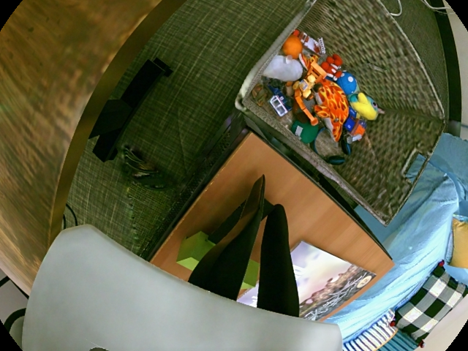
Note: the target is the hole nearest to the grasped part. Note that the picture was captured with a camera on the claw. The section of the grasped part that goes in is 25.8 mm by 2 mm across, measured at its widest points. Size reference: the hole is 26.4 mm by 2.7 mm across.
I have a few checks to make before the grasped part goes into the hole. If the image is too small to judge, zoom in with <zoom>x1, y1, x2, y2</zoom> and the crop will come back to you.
<zoom>180, 180, 290, 290</zoom>
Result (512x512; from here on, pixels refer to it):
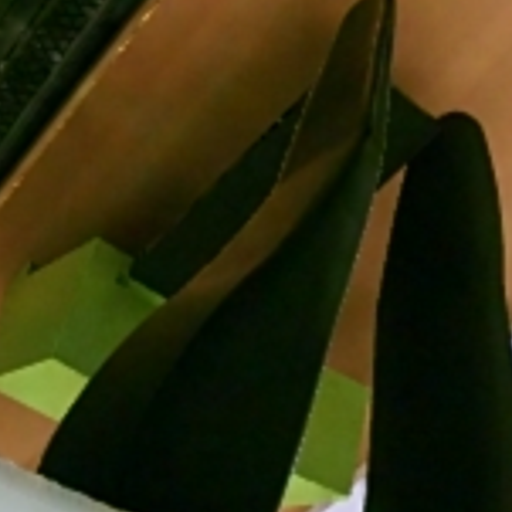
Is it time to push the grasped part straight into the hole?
No. Swing the grasped part's back end 17 degrees toward the bottom of the picture and 20 degrees toward the viewer, pivoting on its leading end. Then guide it straight in.
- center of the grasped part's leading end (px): (172, 301)
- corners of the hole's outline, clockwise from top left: (118, 271), (216, 327), (213, 337), (114, 282)
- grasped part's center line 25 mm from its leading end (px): (250, 230)
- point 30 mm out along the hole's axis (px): (253, 270)
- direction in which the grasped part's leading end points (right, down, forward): [-0.66, 0.71, 0.25]
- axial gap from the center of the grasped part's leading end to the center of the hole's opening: 0.2 cm
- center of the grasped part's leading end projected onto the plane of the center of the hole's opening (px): (167, 303)
